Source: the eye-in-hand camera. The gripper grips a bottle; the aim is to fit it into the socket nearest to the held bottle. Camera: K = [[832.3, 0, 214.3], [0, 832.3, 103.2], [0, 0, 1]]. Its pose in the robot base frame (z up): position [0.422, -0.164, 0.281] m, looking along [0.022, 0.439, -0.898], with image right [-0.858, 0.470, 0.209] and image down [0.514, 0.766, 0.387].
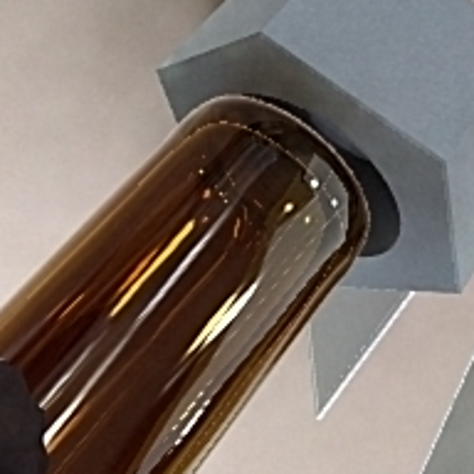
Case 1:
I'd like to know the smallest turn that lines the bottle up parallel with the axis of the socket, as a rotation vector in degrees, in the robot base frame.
[0, -2, 0]
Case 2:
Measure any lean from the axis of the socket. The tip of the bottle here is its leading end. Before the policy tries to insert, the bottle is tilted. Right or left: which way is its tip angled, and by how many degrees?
Right, 2 degrees
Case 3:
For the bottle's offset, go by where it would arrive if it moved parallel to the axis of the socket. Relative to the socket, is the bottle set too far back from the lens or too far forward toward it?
Too far forward toward the lens, 4.3 mm.
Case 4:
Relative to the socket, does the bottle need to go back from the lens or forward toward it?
Back from the lens, 4.3 mm.
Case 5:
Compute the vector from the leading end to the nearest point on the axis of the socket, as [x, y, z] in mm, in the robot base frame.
[0.3, 6.2, -0.4]
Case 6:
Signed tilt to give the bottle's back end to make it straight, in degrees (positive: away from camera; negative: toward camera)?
-2°
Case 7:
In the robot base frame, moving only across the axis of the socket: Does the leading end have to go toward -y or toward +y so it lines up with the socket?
+y
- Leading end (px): (286, 167)
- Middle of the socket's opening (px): (300, 179)
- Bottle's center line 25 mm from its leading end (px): (225, 239)
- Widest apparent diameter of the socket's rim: 224 px
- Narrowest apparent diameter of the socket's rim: 109 px
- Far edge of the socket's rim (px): (269, 216)
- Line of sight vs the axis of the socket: 61°
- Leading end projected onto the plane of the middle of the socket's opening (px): (291, 161)
